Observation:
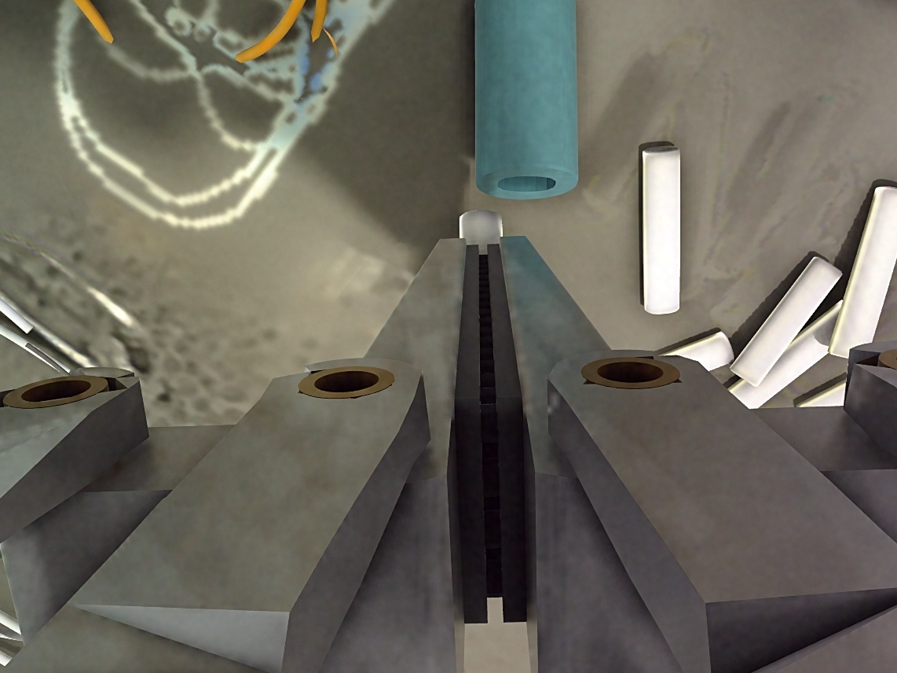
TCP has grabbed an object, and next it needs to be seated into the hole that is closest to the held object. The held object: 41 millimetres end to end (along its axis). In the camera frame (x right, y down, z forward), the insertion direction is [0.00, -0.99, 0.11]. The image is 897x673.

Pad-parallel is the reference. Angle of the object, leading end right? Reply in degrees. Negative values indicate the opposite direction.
0
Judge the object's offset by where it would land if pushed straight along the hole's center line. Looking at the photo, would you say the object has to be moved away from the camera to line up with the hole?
No
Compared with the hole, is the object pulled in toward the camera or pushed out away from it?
Pushed out
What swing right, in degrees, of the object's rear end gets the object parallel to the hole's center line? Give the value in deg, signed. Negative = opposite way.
-2
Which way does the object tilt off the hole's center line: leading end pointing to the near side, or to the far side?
far side
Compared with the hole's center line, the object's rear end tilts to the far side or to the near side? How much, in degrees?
near side, 14 deg
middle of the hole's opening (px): (526, 184)
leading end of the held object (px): (480, 217)
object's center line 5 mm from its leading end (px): (481, 241)
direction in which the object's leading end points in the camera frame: [-0.03, -0.94, 0.35]
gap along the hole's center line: 4.8 mm
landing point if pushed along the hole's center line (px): (480, 192)
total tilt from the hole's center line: 14 deg
